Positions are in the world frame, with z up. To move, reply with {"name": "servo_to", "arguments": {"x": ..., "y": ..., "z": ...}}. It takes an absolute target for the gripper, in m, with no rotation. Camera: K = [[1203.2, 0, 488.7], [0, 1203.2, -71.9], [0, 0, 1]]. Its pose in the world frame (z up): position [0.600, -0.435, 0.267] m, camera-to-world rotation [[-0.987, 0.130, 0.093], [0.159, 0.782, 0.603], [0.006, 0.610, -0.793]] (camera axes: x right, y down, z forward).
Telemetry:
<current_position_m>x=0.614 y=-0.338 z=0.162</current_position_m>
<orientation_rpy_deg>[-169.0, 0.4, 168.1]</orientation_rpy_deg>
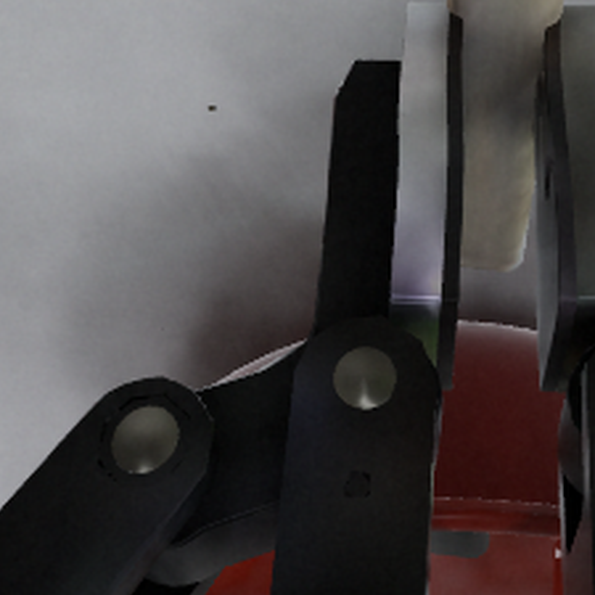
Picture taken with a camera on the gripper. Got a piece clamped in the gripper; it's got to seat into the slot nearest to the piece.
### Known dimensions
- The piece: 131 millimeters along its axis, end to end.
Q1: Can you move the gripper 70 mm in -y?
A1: {"name": "servo_to", "arguments": {"x": 0.614, "y": -0.408, "z": 0.162}}
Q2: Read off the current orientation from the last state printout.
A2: [-169.0, 0.4, 168.1]
